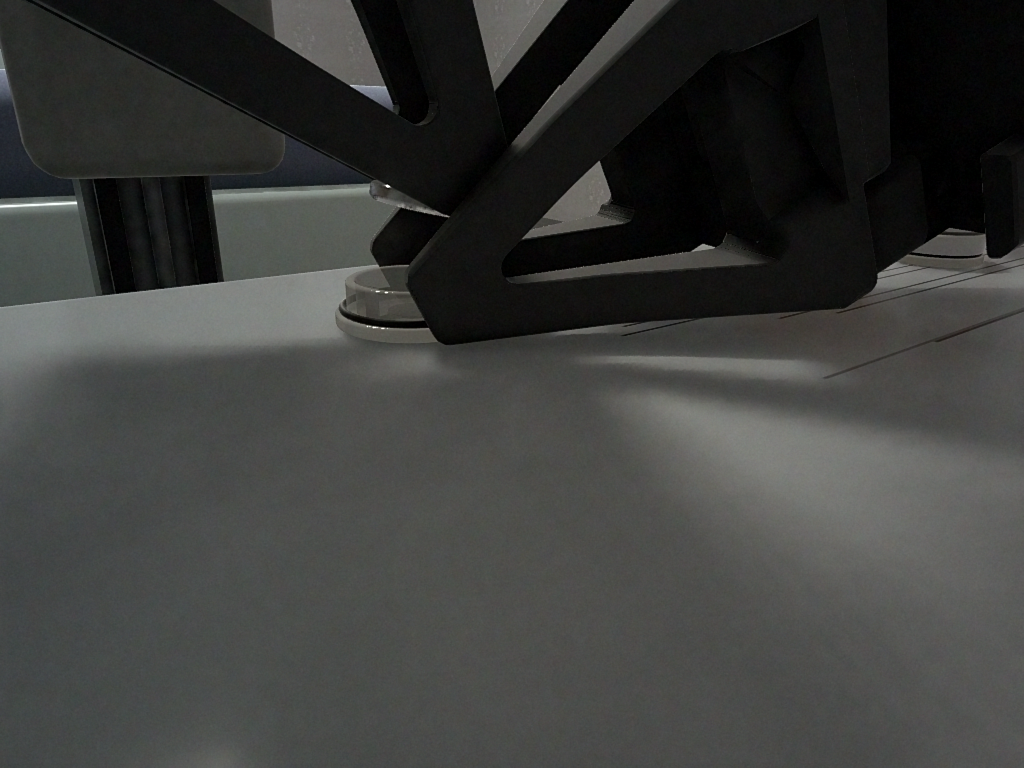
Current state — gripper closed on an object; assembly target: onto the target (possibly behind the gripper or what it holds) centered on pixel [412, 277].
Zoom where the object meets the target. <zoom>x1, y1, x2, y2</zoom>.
<zoom>240, 130, 520, 410</zoom>
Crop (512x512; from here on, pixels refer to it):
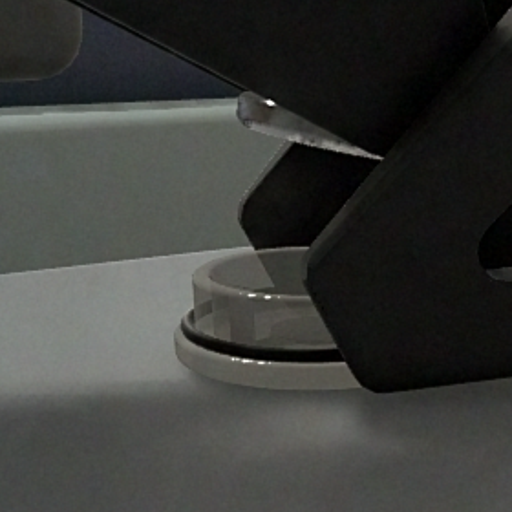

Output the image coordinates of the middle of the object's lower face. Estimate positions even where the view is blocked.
[334, 144]

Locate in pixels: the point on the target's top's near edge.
[316, 299]

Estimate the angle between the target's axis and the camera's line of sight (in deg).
77°

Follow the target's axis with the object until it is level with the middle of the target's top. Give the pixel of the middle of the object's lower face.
[338, 268]

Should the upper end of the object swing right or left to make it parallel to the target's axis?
Left

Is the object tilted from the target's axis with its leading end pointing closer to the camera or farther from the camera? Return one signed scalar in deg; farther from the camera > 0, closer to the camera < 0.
-3

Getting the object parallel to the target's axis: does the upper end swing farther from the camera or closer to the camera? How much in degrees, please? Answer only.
Closer, 3°
